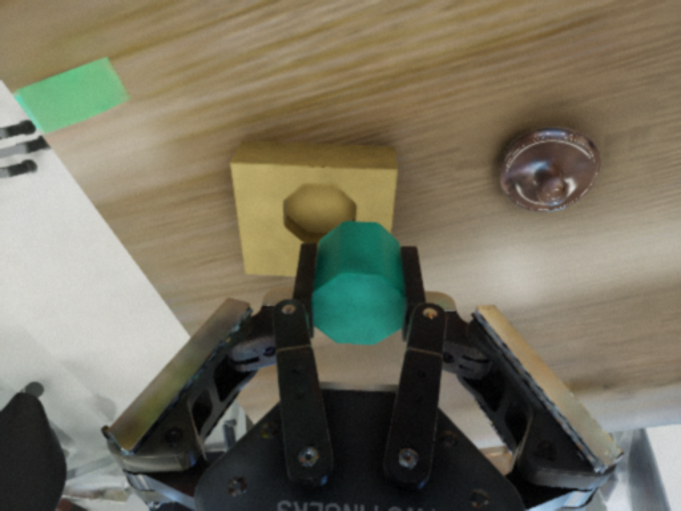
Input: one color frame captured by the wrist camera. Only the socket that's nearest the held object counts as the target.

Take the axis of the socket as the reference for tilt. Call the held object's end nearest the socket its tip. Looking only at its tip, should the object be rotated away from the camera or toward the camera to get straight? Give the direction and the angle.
Toward the camera, 2.9°
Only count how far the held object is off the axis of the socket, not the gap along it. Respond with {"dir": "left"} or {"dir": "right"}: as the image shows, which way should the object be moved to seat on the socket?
{"dir": "left"}
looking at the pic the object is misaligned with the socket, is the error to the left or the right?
to the right
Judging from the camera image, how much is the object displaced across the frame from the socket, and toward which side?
21.4 mm toward the right
